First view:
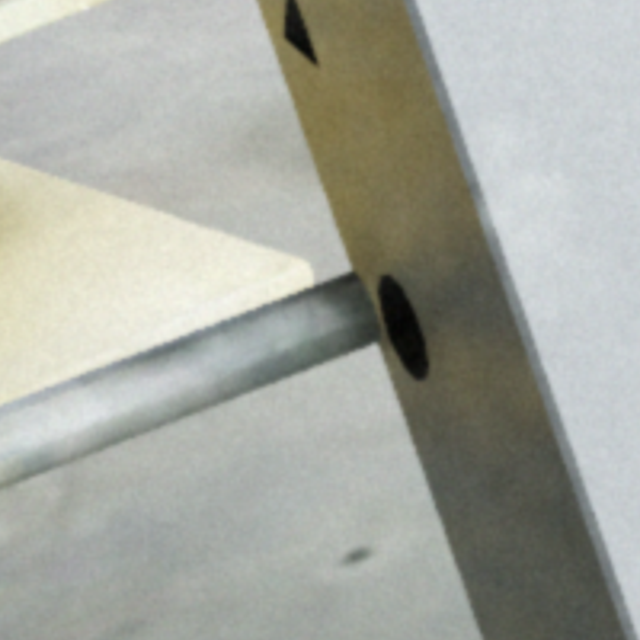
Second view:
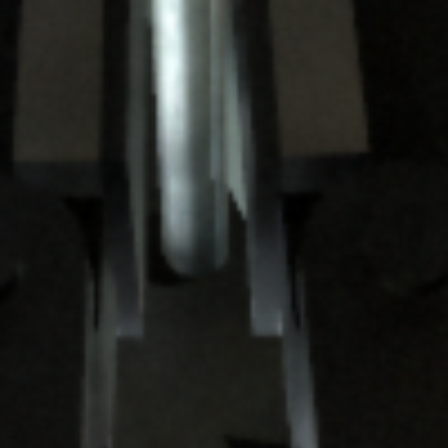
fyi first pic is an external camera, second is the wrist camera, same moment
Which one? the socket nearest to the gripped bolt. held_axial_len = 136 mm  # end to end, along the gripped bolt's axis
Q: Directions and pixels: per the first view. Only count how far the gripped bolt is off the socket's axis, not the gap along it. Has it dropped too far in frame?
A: No
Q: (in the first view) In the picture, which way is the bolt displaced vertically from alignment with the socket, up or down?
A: Up
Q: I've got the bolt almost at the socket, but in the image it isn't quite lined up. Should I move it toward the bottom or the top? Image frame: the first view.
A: bottom
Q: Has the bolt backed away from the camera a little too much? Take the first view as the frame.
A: Yes
